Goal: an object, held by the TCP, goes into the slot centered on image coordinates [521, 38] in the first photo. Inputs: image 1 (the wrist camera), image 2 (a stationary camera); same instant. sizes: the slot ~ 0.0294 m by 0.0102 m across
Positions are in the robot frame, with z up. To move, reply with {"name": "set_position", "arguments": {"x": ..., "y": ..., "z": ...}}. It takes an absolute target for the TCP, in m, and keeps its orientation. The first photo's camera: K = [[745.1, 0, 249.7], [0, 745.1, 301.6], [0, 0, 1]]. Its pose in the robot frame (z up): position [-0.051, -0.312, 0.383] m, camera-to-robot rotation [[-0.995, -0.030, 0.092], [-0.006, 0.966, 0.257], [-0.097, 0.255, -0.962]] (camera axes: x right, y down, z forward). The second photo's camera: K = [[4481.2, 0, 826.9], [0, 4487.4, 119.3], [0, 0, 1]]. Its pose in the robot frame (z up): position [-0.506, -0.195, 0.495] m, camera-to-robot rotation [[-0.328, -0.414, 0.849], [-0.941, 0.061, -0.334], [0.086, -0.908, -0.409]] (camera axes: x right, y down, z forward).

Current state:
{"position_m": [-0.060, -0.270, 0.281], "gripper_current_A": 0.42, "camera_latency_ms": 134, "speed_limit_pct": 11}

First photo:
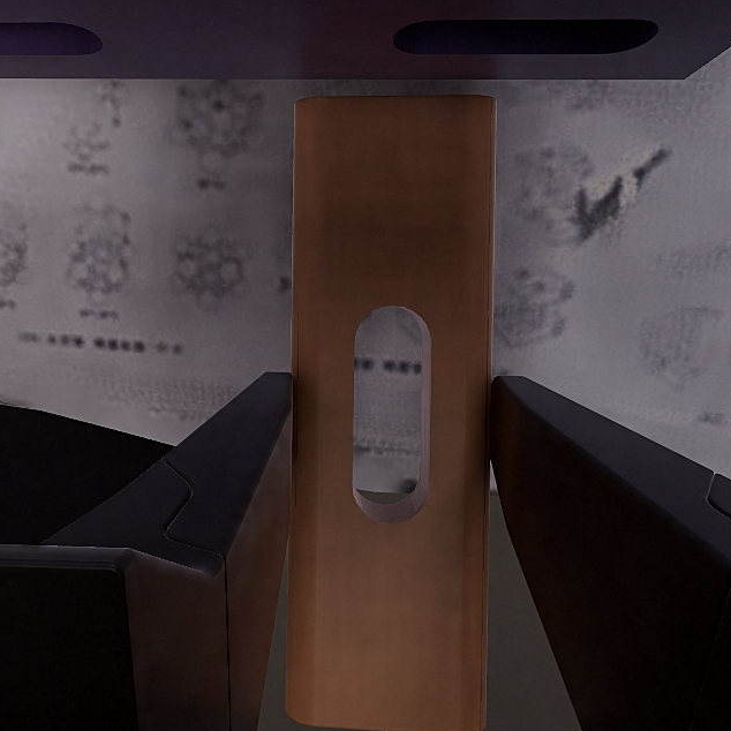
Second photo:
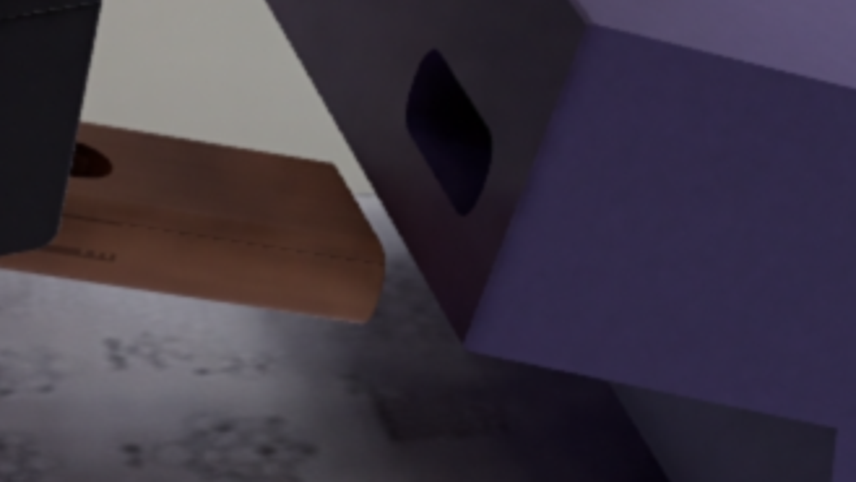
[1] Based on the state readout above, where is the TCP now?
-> [-0.060, -0.270, 0.281]
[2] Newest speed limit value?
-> 11%
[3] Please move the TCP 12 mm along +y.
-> {"name": "set_position", "arguments": {"x": -0.060, "y": -0.258, "z": 0.281}}
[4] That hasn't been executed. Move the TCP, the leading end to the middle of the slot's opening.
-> {"name": "set_position", "arguments": {"x": -0.073, "y": -0.278, "z": 0.300}}
